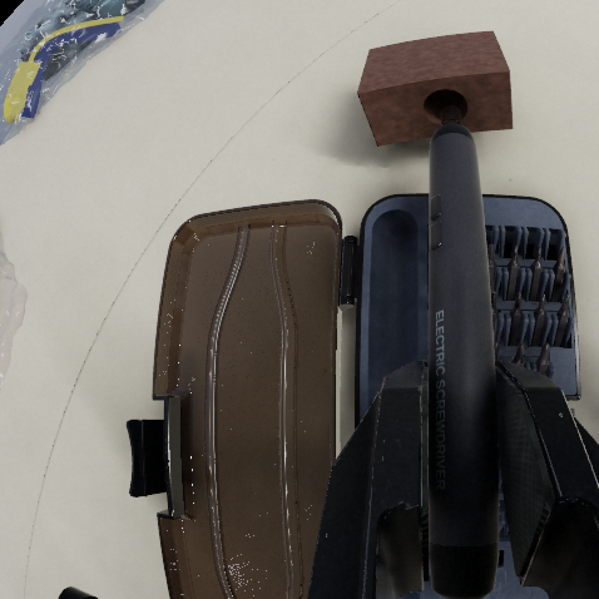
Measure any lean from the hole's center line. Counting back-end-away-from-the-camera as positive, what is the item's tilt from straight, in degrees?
3 degrees
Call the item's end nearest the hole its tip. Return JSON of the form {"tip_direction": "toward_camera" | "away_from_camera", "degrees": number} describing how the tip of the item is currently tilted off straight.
{"tip_direction": "toward_camera", "degrees": 3}
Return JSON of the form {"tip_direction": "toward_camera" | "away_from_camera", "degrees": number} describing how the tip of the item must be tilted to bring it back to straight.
{"tip_direction": "away_from_camera", "degrees": 3}
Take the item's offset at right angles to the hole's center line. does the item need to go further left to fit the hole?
yes
